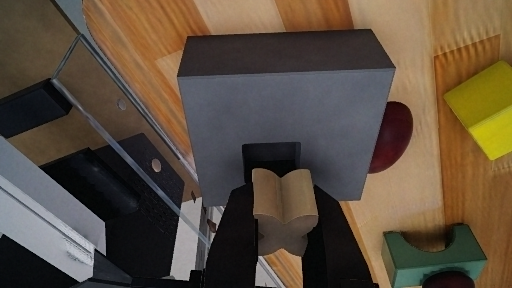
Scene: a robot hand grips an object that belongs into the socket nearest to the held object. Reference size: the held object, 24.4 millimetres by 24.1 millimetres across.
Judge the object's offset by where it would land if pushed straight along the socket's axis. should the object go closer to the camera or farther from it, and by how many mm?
closer to the camera, 2.4 mm

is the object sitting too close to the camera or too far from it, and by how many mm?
too far from the camera, 2.4 mm

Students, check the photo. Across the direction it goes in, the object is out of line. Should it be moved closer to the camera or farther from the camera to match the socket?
Closer

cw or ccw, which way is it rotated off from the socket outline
cw

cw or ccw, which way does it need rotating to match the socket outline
ccw

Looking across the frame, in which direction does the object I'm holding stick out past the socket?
To the right.

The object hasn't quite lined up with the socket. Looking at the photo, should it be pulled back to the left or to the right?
It should be pulled back to the left.

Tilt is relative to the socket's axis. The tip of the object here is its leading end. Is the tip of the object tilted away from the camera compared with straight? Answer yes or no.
yes

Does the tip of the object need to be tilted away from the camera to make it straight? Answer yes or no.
no

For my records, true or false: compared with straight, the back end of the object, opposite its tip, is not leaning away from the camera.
True
